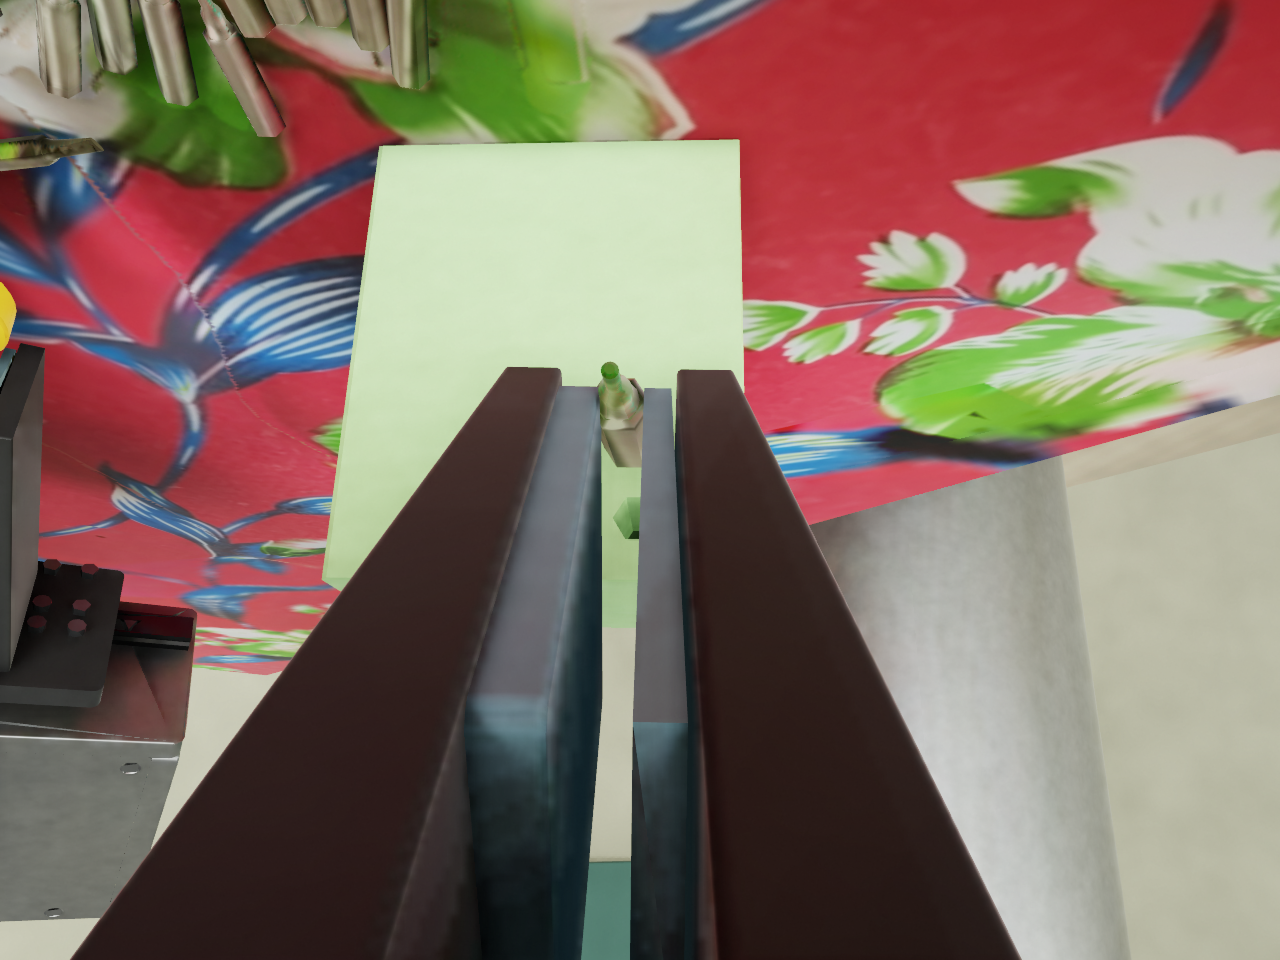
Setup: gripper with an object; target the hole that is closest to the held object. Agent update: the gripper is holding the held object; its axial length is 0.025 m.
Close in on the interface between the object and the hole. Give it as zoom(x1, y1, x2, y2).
zoom(410, 260, 890, 740)
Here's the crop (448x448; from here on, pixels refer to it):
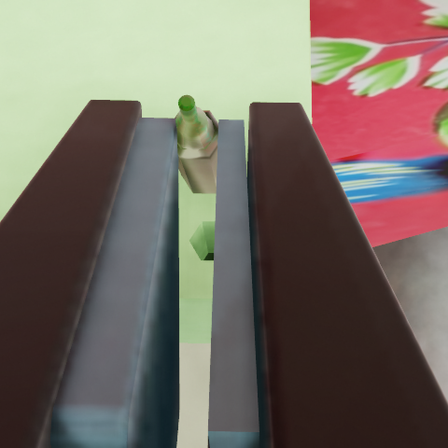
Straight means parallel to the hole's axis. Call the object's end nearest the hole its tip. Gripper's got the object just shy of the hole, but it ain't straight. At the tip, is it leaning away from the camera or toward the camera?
Away
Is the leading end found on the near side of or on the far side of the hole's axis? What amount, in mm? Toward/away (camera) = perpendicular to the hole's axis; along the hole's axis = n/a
2.7 mm to the near side
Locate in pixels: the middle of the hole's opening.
[213, 240]
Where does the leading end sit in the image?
[205, 176]
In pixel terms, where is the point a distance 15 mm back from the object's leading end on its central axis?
[195, 137]
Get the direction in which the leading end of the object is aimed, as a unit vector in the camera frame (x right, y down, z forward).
[0.04, 0.17, 0.98]
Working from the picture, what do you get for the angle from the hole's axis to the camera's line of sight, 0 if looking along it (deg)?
17
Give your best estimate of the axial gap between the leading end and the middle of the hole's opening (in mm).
30.4
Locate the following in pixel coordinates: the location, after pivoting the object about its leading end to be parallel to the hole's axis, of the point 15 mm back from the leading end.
[194, 109]
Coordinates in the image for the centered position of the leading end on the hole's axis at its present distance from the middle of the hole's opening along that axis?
[197, 151]
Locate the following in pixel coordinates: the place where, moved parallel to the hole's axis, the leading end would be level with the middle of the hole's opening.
[219, 260]
